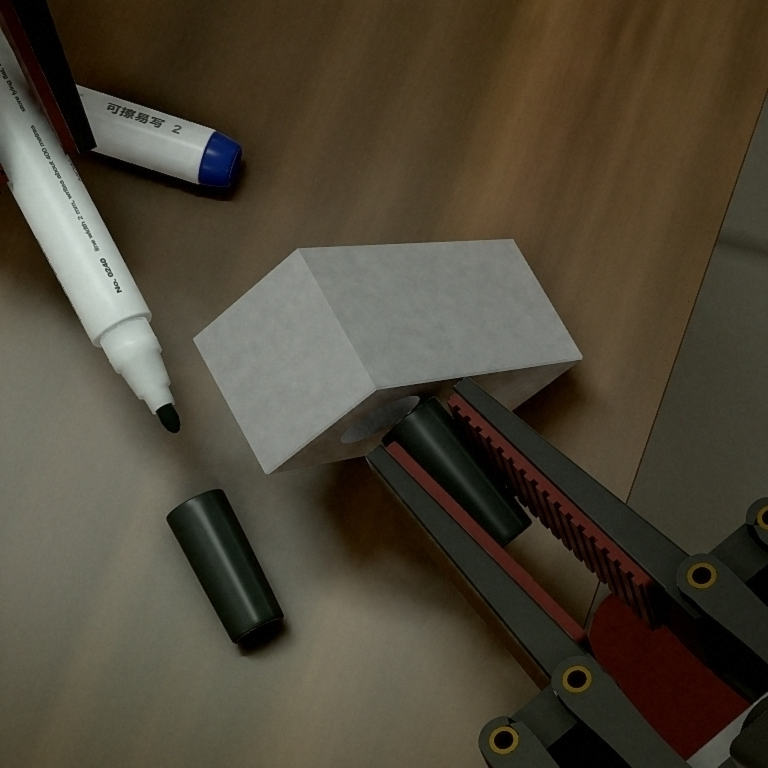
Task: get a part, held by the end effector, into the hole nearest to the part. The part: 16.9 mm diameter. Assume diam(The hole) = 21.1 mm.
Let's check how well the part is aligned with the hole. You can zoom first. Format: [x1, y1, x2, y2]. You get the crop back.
[250, 270, 560, 580]
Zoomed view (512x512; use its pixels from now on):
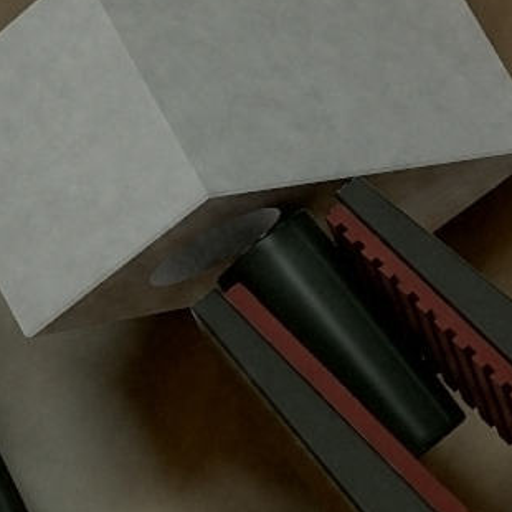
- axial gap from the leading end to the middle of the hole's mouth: 2.4 mm
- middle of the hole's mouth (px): [215, 247]
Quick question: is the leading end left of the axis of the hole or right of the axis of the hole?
right
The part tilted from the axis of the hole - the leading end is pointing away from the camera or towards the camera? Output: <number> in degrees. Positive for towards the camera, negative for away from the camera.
8
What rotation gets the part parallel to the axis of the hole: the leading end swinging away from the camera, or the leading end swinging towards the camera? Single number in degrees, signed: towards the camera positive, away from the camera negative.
-8
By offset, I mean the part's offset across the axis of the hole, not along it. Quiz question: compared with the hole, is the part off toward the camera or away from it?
Away from it
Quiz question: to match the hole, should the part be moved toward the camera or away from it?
Toward it
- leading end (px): [260, 244]
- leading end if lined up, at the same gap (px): [223, 261]
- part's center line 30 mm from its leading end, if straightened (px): [362, 426]
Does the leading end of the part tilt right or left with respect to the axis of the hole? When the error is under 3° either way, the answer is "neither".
left
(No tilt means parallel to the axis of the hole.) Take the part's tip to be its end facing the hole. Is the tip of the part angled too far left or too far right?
Too far left
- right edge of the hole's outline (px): [279, 211]
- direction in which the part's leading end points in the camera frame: [-0.63, -0.77, 0.11]
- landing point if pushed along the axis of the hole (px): [252, 230]
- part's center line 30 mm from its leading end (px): [392, 408]
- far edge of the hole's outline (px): [223, 261]
